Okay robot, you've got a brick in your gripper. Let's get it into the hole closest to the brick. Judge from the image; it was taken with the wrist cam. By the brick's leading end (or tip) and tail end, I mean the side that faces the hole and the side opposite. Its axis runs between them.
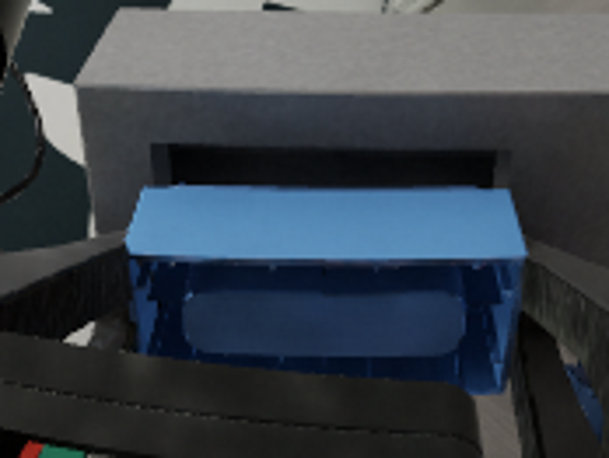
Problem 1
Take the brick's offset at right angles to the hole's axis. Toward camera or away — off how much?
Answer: 2.3 mm away from the camera.
